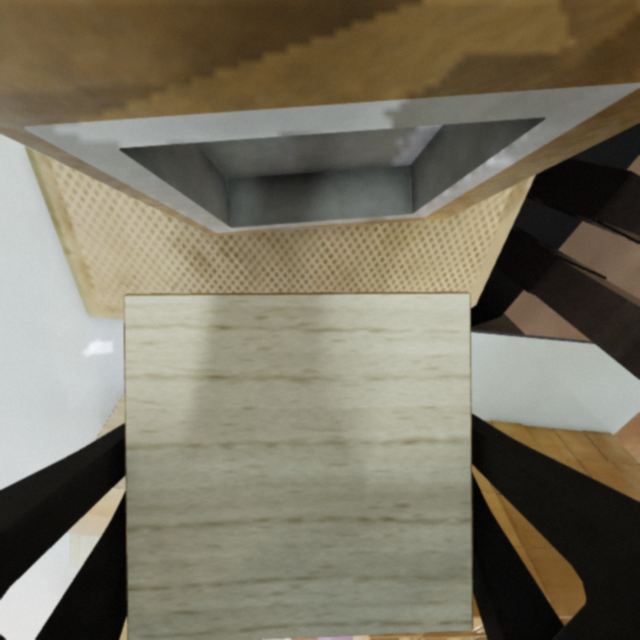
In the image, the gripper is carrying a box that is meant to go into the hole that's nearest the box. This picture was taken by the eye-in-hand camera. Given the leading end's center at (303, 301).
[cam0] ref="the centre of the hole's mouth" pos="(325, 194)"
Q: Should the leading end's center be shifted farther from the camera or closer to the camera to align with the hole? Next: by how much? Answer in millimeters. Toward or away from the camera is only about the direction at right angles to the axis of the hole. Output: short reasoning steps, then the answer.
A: Leading end at (303, 301), hole at (325, 194)
Gap along the axis ≈ 35.5 mm
Pushed straight in, it lands at (295, 203)
Its miss has a component of 6.3 px farther from the camera
Scale that way ≈ 0.78 px/mm
Offset = 6.3 / 0.78 = 8.1 mm
Answer: Closer, 8.1 mm
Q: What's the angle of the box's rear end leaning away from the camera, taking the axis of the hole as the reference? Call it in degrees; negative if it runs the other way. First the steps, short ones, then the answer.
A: Leading end at (303, 301)
50 mm back along its center line: (304, 435)
If it were straight, that would be at (314, 428)
The difference has a component of 6.7 px closer to the camera
At about 1.23 px/mm, that's 6.7 / 1.23 = 5.4 mm
Its rear end leans asin(5.4 / 50) = 6° that way, so its leading end points farther from the camera
Answer: -6
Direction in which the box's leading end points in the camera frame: [-0.01, -1.00, 0.00]
